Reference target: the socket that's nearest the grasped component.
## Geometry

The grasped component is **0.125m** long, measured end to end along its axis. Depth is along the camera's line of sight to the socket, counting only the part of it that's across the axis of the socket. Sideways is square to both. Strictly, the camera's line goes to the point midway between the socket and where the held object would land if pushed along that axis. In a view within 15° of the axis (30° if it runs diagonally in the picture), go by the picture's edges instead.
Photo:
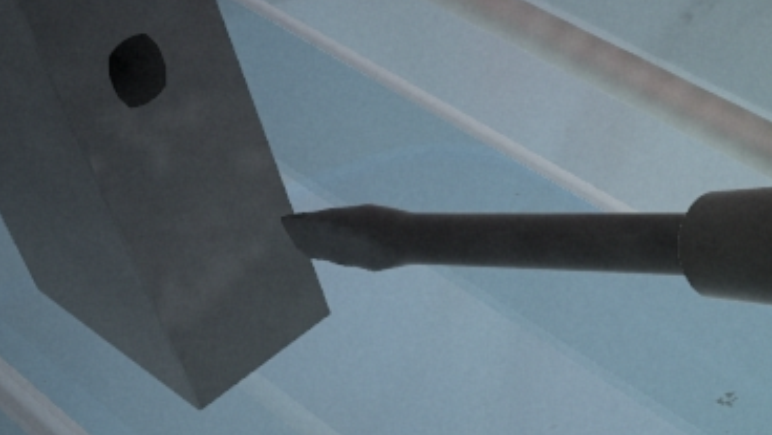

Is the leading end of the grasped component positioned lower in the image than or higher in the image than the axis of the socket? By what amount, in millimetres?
Lower, 5.2 mm
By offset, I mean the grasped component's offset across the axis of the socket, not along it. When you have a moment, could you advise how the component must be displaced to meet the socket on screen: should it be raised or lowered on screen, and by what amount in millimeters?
Raised, 5.2 mm
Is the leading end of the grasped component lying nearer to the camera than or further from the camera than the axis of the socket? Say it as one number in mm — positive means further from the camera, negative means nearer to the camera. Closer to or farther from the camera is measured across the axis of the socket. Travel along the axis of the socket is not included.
7.7
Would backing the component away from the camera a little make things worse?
Yes
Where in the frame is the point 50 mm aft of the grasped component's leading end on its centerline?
(725, 244)
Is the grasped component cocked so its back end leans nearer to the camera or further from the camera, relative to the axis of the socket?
Nearer
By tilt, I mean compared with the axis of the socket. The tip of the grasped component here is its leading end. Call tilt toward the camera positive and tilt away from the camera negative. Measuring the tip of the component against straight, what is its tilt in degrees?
-12°
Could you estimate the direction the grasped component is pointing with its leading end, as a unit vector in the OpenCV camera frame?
[-0.74, -0.04, 0.67]
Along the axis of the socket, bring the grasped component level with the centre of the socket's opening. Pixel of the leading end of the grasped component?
(164, 154)
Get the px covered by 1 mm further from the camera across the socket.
9.1
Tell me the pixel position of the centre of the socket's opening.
(137, 71)
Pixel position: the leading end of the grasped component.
(292, 236)
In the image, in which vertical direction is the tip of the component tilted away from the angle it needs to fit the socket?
Down
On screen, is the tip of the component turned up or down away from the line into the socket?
down
